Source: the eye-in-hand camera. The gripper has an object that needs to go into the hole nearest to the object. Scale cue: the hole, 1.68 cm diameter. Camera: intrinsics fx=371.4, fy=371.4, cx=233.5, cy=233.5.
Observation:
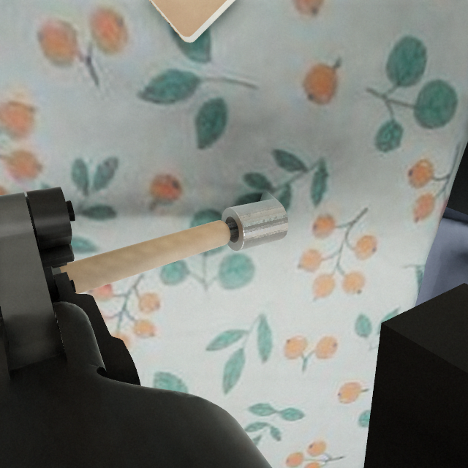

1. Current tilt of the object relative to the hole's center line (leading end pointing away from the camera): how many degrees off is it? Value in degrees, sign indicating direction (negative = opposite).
6
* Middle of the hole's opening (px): x=231, y=229
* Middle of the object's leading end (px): x=226, y=231
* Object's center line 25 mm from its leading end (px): x=193, y=241
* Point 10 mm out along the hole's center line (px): x=218, y=232
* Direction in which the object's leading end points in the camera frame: [0.78, -0.25, 0.57]
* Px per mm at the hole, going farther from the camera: 0.7
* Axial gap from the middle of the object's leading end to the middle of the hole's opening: 2 mm
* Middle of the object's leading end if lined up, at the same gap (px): x=229, y=230
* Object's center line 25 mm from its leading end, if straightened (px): x=190, y=239
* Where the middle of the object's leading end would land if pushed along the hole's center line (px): x=229, y=230
